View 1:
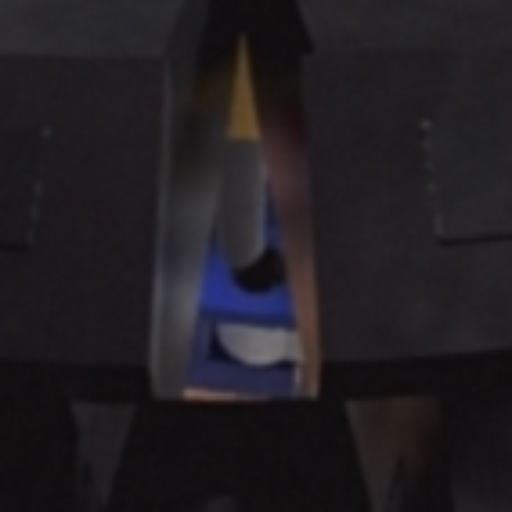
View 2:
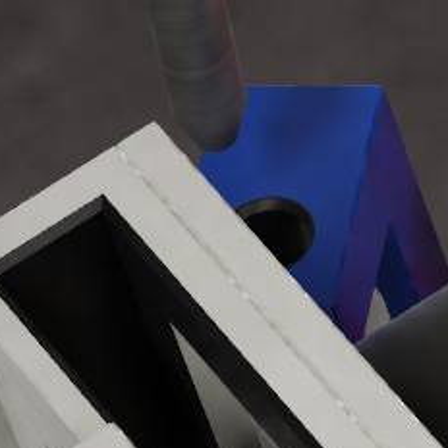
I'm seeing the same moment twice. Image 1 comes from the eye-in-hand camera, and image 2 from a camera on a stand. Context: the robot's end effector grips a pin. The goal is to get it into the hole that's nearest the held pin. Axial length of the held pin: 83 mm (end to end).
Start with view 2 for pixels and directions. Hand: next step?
Tilt the pin's upper end 5 degrees left and 3 degrees away from the camera, pivoting on its leading end. Shift the pin 0.9 mm right and 3.0 mm toward the camera. Then push it straight in.
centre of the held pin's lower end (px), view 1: (240, 257)
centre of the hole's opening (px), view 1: (258, 269)
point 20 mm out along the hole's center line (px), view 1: (256, 230)
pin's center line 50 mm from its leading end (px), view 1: (237, 95)
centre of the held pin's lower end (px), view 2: (216, 136)
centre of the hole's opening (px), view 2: (264, 237)
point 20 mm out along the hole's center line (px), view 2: (212, 99)
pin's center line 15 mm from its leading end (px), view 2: (192, 31)
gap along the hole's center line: 11.9 mm
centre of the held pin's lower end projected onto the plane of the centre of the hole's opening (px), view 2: (247, 218)
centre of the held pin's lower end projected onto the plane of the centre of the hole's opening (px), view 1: (242, 279)
